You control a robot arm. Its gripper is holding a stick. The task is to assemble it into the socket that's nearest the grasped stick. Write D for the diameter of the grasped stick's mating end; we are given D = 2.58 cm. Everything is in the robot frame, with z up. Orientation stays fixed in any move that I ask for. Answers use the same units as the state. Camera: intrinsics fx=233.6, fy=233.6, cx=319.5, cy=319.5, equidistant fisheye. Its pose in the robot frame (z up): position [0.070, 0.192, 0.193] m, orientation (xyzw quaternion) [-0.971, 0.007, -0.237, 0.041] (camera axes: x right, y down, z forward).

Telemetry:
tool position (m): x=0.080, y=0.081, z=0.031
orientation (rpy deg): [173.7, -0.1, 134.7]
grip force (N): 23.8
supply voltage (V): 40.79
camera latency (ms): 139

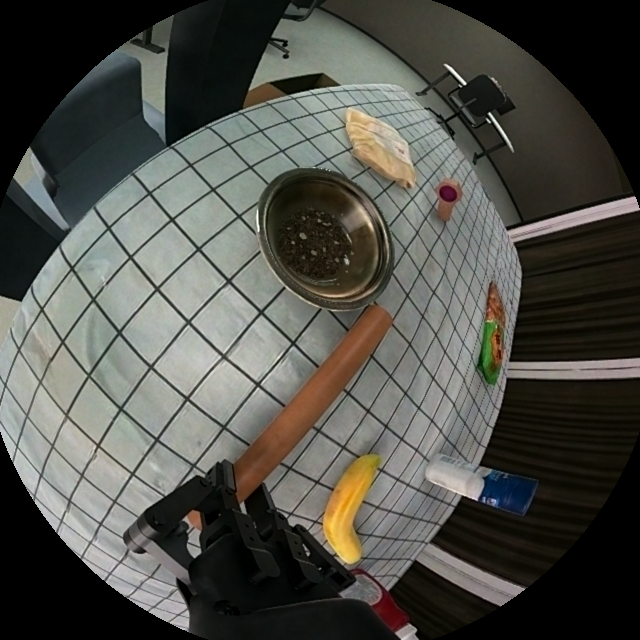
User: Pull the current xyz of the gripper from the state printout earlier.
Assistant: x=0.080, y=0.081, z=0.031
